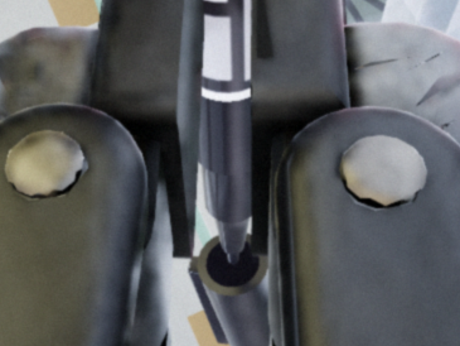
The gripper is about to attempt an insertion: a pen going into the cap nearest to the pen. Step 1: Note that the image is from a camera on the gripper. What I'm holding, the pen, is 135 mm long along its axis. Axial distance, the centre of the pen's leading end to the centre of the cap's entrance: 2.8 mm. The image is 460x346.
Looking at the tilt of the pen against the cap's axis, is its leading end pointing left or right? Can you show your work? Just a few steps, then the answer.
Leading end at (233, 263)
50 mm back along its center line: (226, 6)
If it were straight, that would be at (159, 40)
The difference has a component of 74.5 px right
At about 9.18 px/mm, that's 74.5 / 9.18 = 8.1 mm
Its tail end leans asin(8.1 / 50) = 9° that way, so its leading end points left
Answer: left
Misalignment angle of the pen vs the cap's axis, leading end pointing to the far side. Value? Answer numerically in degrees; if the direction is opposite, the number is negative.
-3
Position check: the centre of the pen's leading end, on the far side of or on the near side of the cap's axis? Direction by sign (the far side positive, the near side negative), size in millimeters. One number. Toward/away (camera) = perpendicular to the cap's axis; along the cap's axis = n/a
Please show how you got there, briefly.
Leading end at (233, 263), cap at (232, 262)
Gap along the axis ≈ 2.8 mm
Pushed straight in, it lands at (236, 272)
Its miss has a component of 10.1 px to the near side
Scale that way ≈ 5.93 px/mm
Offset = 10.1 / 5.93 = 1.7 mm
Answer: -1.7
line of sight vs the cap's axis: 30°
